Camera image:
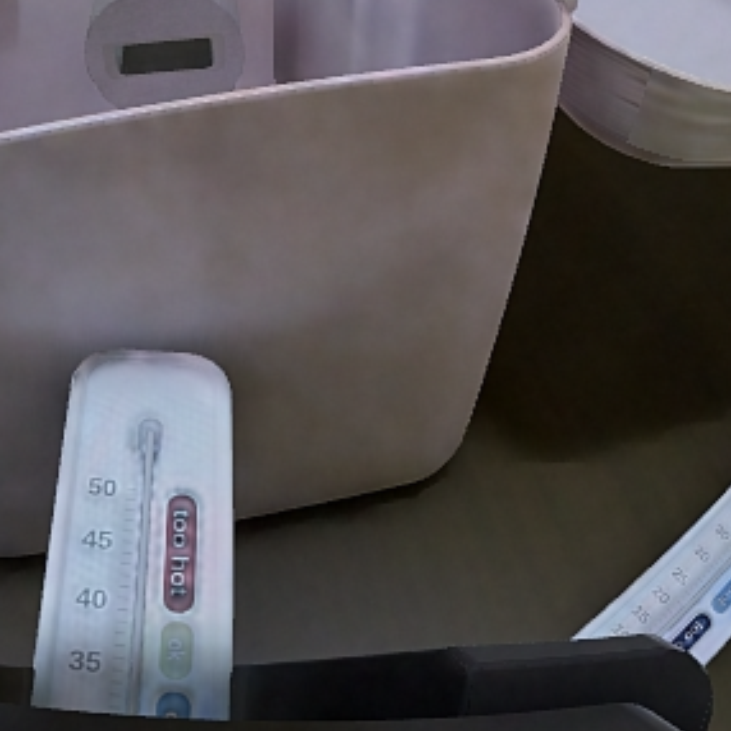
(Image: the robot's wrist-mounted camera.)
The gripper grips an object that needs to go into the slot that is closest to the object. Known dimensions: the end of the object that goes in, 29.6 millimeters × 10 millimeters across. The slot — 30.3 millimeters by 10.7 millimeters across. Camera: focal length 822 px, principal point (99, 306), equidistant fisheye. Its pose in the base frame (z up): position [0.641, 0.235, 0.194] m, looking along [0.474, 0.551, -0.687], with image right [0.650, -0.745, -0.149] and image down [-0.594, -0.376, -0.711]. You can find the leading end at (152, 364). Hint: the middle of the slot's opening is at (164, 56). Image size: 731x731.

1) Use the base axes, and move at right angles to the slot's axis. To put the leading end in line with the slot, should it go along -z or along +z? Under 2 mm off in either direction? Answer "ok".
+z
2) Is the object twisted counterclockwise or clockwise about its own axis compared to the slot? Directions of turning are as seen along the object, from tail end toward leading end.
clockwise
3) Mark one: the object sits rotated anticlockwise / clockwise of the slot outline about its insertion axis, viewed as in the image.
clockwise
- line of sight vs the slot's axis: 27°
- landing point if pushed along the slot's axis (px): (162, 64)
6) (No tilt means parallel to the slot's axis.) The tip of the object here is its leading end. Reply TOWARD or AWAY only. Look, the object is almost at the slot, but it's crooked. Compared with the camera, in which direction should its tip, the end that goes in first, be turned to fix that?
AWAY
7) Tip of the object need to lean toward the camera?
No
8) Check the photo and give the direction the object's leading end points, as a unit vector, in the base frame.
[0.81, 0.59, 0.03]
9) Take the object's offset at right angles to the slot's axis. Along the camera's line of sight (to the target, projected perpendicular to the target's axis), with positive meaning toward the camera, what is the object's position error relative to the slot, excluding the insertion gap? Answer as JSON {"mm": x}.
{"mm": -3}
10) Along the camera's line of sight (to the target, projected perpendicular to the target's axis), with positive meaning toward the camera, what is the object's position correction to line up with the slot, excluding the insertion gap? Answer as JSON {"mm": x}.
{"mm": 3}
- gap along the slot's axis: 123 mm
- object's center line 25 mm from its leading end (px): (145, 473)
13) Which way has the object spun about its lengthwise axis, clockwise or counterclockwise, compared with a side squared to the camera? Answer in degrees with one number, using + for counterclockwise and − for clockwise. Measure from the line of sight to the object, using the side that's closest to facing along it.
-1
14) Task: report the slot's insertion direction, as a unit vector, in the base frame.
[0.80, 0.60, 0.00]
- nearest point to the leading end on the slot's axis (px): (155, 355)
